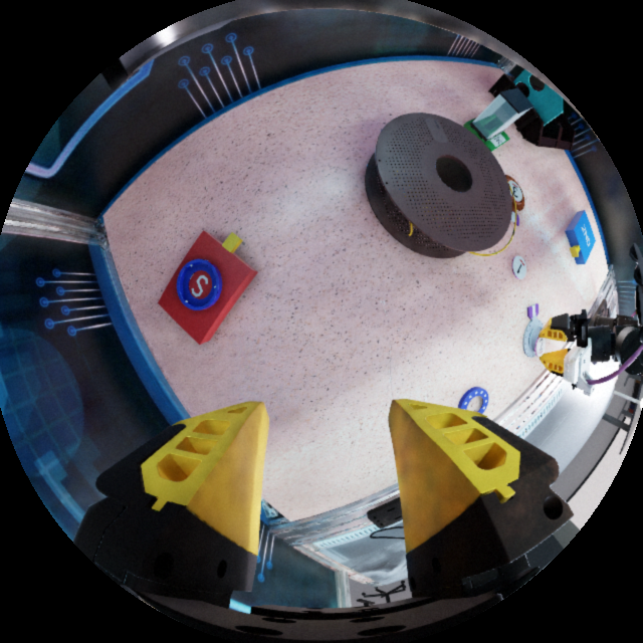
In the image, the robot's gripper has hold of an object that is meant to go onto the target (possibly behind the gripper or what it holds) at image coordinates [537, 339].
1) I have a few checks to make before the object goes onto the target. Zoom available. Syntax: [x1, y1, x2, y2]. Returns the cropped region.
[470, 300, 580, 410]
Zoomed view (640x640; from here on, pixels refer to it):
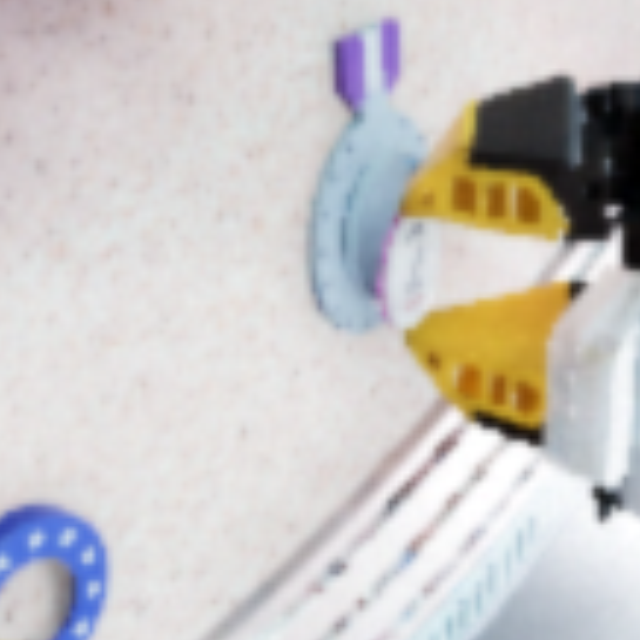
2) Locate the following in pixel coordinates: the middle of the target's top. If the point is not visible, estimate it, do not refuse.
(396, 227)
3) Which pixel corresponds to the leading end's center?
(406, 264)
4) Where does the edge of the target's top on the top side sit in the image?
(410, 151)
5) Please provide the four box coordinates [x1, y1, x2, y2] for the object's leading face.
[377, 199, 433, 327]
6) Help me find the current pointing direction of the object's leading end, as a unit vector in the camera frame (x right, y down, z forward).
[-0.11, -0.08, 0.99]
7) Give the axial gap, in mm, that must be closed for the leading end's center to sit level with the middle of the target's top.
Can't tell exactly at this size: about 0 to 37 mm. A closer look would help.
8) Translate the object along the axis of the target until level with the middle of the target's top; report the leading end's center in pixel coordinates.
(395, 260)
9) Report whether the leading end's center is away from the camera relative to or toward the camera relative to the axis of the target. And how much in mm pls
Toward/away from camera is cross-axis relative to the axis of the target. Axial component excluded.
Unclear from this view: somewhere between 1.0 mm toward and 15.0 mm away. A closer look or another angle would help.
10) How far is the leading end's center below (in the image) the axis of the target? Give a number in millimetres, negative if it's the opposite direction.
10.3
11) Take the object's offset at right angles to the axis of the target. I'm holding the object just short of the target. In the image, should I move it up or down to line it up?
up
